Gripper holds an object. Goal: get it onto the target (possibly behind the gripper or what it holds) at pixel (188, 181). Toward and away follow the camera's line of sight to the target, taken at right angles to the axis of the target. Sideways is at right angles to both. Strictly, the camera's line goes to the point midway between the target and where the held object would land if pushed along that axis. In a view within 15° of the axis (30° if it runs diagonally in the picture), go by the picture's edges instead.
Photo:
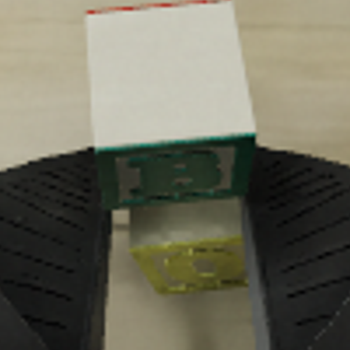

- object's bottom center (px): (167, 137)
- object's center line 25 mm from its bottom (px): (167, 80)
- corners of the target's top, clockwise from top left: (127, 132), (246, 116), (257, 236), (127, 251)
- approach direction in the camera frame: [0.24, 0.61, 0.76]
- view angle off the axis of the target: 29°
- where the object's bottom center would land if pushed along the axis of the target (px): (187, 180)
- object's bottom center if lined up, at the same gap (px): (168, 138)

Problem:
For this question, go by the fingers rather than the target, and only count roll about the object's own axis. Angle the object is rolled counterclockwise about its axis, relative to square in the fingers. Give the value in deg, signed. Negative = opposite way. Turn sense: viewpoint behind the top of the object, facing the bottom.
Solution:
5

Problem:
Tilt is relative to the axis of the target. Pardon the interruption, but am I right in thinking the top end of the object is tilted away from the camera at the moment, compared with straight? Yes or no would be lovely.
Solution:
No

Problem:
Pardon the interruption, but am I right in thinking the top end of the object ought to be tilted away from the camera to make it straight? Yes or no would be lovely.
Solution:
Yes

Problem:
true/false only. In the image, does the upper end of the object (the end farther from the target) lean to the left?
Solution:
false

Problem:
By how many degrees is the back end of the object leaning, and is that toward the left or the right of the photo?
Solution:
10°, toward the right.

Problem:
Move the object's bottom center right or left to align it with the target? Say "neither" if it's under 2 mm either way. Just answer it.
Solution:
neither
